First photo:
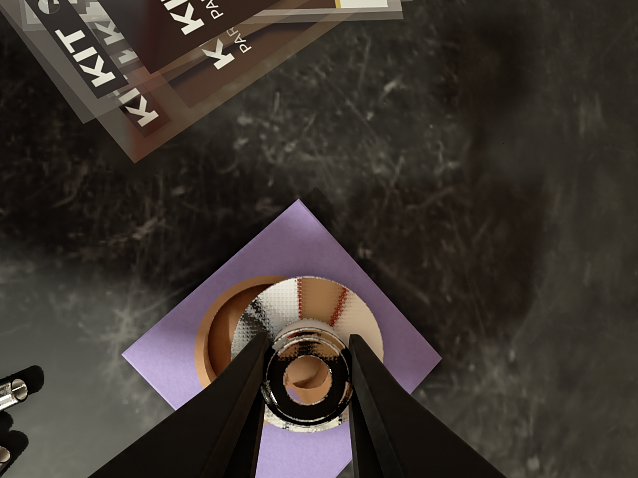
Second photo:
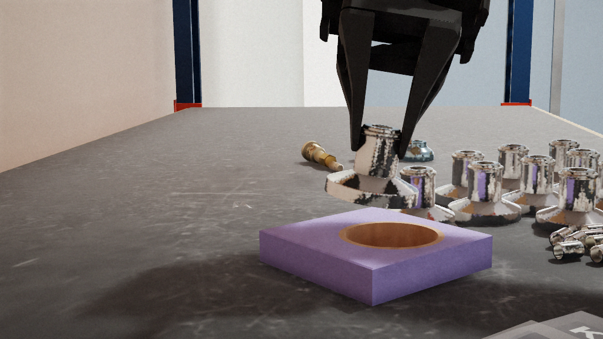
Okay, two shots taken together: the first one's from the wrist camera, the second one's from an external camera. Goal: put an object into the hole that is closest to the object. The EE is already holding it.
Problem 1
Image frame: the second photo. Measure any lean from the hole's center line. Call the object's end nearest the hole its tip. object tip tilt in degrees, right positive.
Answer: -9
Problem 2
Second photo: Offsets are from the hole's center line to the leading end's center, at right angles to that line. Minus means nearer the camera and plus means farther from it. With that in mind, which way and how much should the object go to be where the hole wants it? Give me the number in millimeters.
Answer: +4.4 mm
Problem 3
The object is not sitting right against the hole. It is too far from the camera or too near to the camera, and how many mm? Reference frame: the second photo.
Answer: Too near to the camera, by 4.4 mm.
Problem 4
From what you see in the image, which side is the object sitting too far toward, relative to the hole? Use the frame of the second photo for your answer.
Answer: The left
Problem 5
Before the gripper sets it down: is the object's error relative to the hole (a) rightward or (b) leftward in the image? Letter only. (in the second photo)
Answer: b
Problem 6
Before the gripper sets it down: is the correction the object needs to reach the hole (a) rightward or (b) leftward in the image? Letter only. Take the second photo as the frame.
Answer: a
